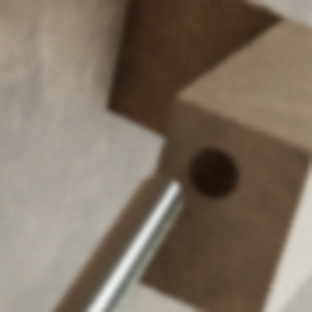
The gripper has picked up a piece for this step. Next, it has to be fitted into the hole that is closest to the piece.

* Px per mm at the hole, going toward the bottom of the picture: 5.8
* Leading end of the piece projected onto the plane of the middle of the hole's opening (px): (200, 162)
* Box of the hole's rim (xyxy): [188, 147, 238, 199]
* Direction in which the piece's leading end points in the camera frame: [0.29, -0.30, 0.91]
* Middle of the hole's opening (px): (212, 173)
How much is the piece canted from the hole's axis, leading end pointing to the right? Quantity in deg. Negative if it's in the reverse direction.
-7.5
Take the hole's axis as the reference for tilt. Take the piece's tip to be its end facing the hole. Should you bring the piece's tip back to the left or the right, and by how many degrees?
The right, 7.5°
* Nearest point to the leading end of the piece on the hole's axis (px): (175, 205)
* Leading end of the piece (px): (161, 193)
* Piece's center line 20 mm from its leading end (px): (126, 249)
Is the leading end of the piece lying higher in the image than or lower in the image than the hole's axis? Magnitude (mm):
Higher, 1.6 mm
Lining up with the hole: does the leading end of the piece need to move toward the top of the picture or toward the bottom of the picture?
Down
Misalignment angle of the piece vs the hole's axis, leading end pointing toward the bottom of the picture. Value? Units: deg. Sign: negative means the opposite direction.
-4.1
